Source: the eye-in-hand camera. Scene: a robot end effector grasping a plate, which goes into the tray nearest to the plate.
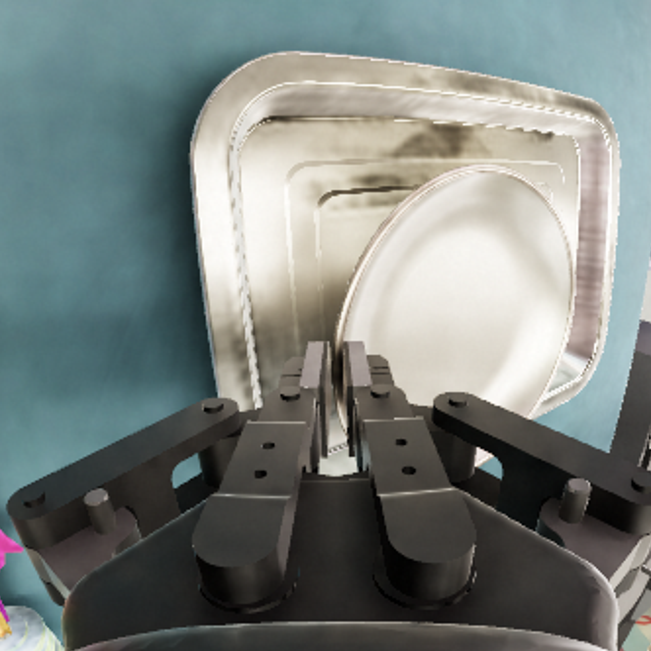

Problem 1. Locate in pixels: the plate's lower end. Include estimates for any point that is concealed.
(457, 326)
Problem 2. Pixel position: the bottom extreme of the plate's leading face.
(422, 429)
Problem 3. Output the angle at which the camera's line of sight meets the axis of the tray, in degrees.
49°
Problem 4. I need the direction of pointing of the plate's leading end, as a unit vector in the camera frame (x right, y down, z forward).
[-0.52, -0.27, 0.81]
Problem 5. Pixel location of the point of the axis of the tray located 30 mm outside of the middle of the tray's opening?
(540, 294)
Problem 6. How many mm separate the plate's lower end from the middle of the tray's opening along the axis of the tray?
4.2 mm
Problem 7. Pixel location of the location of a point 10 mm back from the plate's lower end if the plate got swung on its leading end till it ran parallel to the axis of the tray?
(474, 333)
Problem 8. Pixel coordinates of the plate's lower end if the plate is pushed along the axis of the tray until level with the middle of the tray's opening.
(450, 324)
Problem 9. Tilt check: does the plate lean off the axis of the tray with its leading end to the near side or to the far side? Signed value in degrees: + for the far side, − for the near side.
0
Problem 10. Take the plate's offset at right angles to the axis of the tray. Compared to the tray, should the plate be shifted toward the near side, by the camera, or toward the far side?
Toward the far side, 14.3 mm.
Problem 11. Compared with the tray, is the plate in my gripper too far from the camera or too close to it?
It's too close to the camera.
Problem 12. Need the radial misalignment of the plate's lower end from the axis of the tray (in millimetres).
27.4 mm
